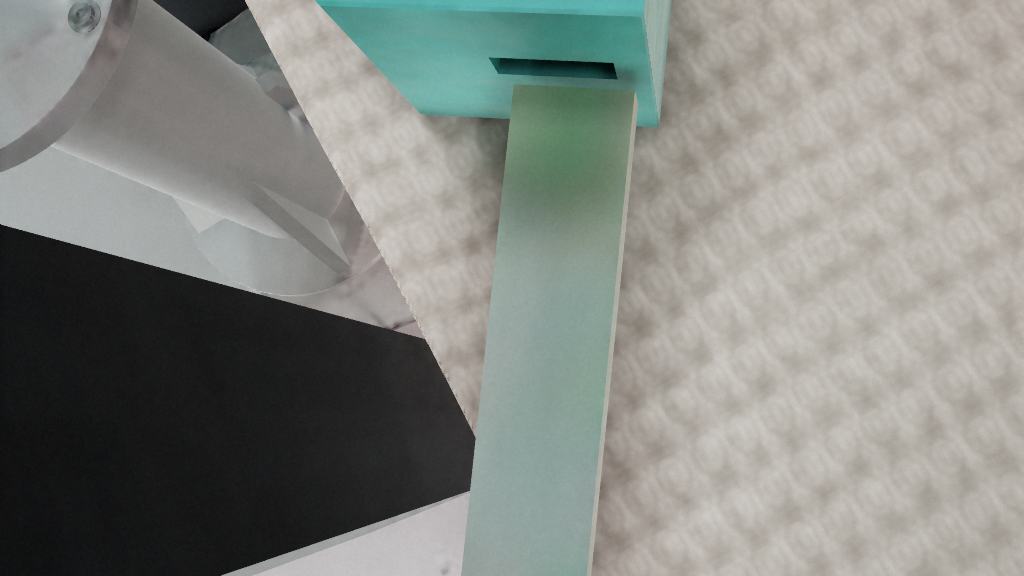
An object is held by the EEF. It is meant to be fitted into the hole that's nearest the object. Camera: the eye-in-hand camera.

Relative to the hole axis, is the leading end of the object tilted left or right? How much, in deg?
0.4° left

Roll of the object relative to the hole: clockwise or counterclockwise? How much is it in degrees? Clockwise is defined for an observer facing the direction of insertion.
0.4° counterclockwise

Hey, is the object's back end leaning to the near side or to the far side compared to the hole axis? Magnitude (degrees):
0.1° to the far side

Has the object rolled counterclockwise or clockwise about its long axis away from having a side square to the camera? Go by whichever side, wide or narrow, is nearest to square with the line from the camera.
counterclockwise

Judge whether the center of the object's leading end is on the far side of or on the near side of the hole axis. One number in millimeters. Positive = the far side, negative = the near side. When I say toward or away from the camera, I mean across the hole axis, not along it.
-0.2
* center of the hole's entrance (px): (553, 68)
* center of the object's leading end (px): (576, 93)
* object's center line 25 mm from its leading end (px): (562, 231)
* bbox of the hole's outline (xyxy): [488, 57, 617, 79]
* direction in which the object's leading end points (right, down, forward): [0.11, -0.99, 0.10]
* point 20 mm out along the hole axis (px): (541, 177)
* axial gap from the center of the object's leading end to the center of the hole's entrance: 4.2 mm
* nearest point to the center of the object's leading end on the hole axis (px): (551, 91)
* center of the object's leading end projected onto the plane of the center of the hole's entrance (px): (579, 70)
